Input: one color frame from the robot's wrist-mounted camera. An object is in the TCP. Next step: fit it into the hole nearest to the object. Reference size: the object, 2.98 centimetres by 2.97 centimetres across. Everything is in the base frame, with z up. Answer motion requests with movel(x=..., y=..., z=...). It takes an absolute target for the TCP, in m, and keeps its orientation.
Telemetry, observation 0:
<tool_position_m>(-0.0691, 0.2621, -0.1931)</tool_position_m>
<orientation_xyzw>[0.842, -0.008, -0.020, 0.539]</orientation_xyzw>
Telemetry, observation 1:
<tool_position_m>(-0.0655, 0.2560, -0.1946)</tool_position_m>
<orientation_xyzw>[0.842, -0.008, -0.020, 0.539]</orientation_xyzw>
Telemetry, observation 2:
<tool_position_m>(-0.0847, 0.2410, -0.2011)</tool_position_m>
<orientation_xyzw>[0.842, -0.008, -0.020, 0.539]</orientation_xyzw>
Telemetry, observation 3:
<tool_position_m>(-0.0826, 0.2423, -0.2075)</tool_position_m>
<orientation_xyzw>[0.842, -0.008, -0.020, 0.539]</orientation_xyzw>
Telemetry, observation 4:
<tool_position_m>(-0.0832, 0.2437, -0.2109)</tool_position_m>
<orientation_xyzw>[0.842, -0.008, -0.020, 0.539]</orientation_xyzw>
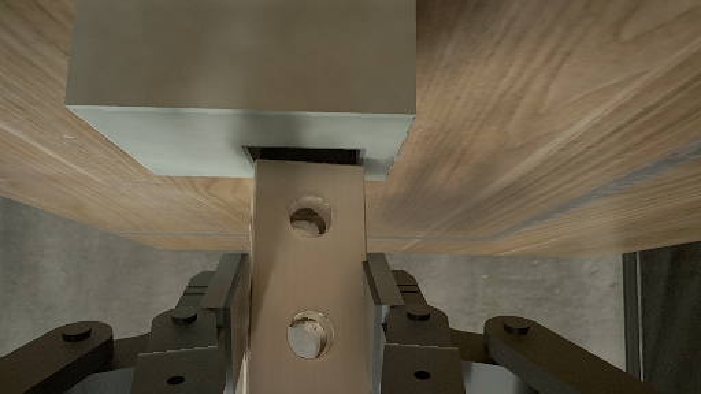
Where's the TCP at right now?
(-0.0832, 0.2437, -0.2109)

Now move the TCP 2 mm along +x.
movel(x=-0.0812, y=0.2437, z=-0.2109)

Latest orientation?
[0.842, -0.008, -0.020, 0.539]
